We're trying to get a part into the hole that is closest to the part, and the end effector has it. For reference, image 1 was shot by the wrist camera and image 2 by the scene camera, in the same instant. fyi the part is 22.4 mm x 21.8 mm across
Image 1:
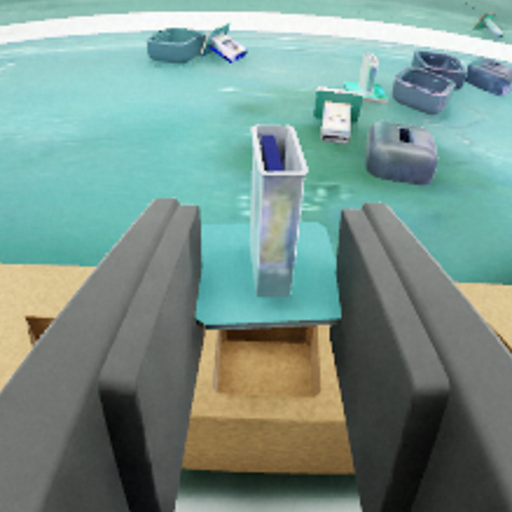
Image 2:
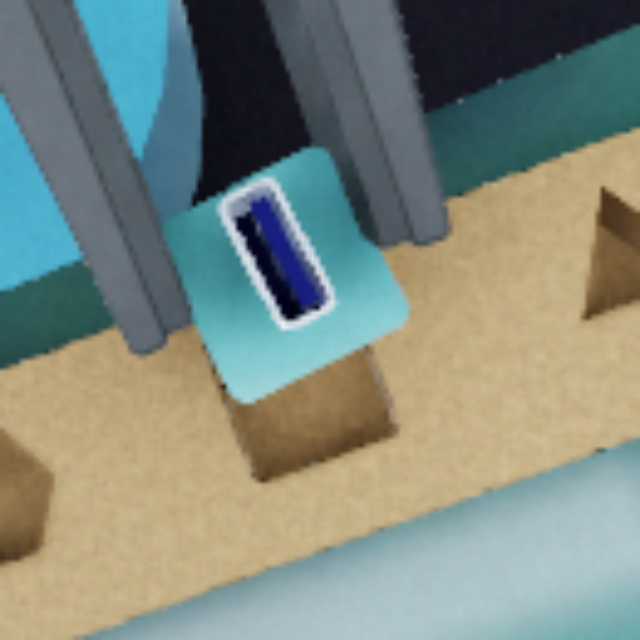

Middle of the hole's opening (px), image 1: (267, 349)
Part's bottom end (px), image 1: (266, 278)
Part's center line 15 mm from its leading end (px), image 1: (271, 198)
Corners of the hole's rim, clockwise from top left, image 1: (219, 306), (316, 310), (321, 397), (211, 393)
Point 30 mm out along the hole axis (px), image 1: (275, 252)
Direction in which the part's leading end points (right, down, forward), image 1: [-0.05, 0.71, 0.70]
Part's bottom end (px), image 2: (280, 276)
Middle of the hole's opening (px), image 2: (300, 383)
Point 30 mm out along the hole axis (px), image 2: (299, 368)
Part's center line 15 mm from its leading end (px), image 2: (280, 262)
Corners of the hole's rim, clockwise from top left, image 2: (198, 335), (345, 279), (405, 432), (254, 487)
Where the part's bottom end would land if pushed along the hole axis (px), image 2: (285, 314)
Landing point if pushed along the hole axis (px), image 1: (259, 389)
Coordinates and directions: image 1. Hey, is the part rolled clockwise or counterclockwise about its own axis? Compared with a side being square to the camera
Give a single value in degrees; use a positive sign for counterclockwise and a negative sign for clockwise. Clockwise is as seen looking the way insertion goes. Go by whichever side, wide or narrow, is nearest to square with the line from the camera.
8
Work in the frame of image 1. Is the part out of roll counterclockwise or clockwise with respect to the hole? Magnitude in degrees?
7° counterclockwise
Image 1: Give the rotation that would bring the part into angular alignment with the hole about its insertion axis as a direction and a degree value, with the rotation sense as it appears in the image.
clockwise 7 deg
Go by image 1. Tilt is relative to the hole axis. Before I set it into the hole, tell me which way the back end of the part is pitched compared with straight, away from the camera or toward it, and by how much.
Away from the camera by 4°
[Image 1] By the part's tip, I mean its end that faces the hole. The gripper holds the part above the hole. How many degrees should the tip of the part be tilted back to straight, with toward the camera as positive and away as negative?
-4°
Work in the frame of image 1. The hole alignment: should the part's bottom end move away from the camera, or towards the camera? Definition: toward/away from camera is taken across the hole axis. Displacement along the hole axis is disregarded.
Away
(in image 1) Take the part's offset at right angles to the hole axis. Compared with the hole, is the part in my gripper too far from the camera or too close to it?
It's too close to the camera.
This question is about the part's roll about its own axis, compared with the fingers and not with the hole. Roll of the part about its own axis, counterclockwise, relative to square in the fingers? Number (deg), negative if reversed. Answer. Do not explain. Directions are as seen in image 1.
6
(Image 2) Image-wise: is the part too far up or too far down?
Too far up
